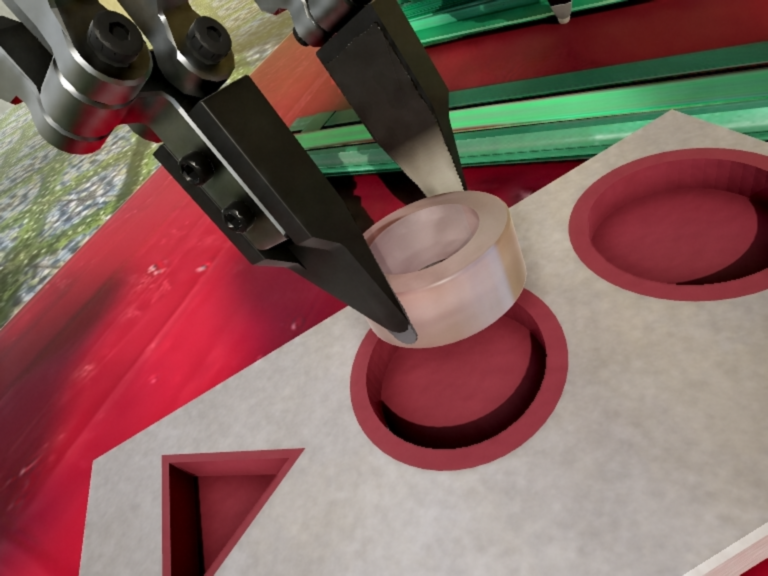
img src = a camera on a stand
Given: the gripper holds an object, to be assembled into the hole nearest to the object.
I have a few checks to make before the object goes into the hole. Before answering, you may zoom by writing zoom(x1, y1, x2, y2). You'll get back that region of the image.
zoom(220, 180, 610, 570)
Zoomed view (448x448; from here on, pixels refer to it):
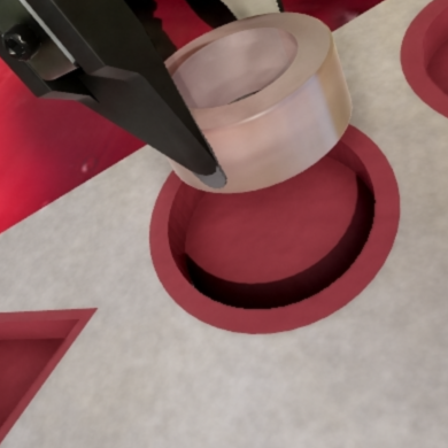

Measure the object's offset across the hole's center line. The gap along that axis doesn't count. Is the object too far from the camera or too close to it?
Too far from the camera, by 17.3 mm.

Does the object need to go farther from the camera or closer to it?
Closer to the camera, by 17.3 mm.

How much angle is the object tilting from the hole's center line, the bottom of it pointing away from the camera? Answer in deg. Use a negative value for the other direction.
-11

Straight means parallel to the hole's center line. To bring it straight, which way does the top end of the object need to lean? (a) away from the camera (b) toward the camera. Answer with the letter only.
b
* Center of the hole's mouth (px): (264, 206)
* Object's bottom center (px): (256, 125)
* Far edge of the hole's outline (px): (233, 137)
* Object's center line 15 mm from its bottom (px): (233, 71)
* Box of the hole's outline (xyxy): [168, 124, 374, 308]
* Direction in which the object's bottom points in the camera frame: [0.39, 0.76, 0.52]
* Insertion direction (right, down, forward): [0.37, 0.64, 0.67]
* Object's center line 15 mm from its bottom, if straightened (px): (235, 79)
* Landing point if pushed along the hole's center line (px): (262, 138)
